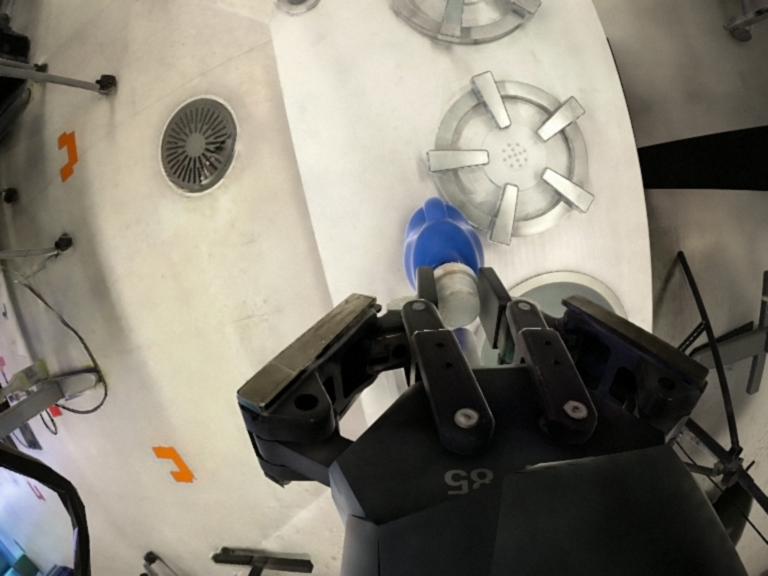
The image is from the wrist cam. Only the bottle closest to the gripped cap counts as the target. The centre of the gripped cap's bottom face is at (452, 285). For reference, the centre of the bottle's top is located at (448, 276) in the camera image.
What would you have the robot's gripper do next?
Tilt the gripped cap's tail end 4° left and 13° toward the top of the picture, pivoting on its leading end. Then slide it straight on.
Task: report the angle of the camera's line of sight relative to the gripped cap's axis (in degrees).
27
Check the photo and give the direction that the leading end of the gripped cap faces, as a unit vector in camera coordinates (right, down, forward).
[0.04, -0.45, 0.89]
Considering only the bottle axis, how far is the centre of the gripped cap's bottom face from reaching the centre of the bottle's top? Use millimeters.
Can't tell exactly from nearly end-on: about 15 to 36 mm. A side view would settle it.
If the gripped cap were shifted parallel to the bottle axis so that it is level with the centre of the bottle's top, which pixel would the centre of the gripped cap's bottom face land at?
(449, 277)
